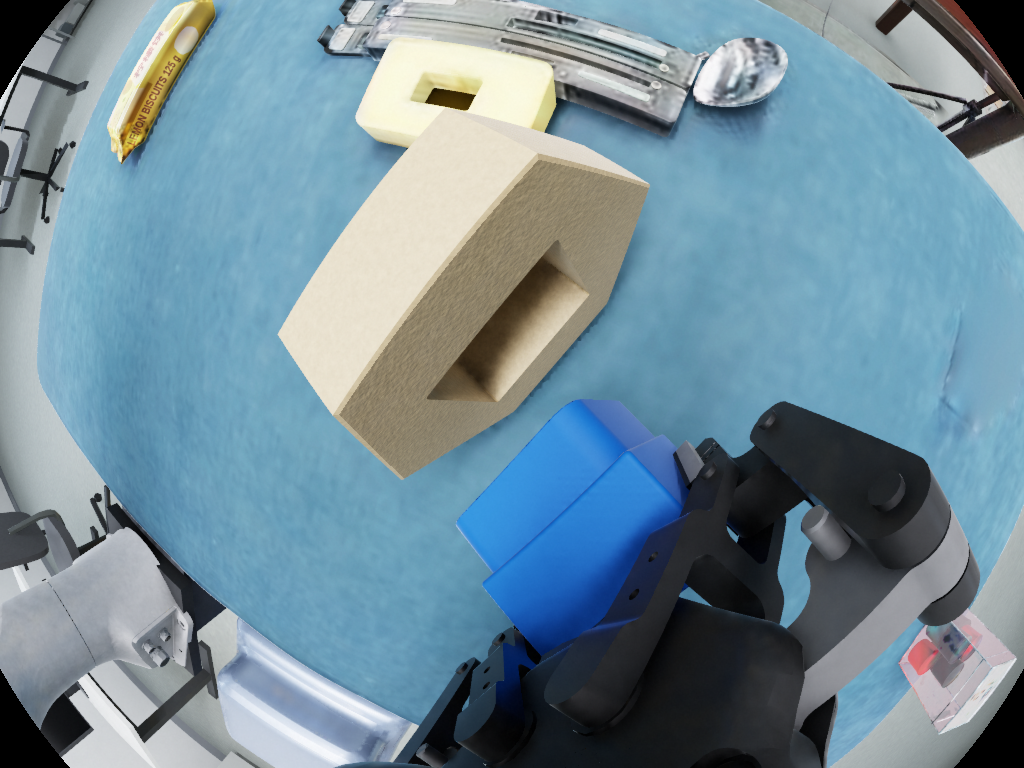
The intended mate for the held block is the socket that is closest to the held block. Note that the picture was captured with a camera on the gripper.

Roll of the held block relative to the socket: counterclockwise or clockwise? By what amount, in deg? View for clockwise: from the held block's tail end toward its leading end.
7 degrees counterclockwise
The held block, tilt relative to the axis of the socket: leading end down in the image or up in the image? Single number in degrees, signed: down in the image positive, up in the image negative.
-3
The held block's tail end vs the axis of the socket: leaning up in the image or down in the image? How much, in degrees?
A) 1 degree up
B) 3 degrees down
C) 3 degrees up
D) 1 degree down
B
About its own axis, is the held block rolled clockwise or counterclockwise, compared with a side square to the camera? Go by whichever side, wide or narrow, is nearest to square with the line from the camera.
Counterclockwise
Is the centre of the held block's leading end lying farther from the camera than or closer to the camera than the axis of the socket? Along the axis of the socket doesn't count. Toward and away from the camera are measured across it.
Closer
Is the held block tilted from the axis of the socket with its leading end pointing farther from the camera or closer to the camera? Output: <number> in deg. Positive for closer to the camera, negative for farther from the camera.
-7
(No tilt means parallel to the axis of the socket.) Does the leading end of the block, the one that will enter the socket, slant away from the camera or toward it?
away
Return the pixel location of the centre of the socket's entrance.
[521, 337]
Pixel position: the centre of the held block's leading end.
[544, 460]
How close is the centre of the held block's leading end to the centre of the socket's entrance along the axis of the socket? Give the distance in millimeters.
38.8 mm
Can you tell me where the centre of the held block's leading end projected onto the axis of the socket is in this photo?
[597, 405]
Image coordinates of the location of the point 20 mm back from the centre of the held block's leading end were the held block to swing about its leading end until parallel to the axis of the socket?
[585, 500]
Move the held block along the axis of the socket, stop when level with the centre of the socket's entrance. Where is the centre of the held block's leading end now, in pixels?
[470, 386]
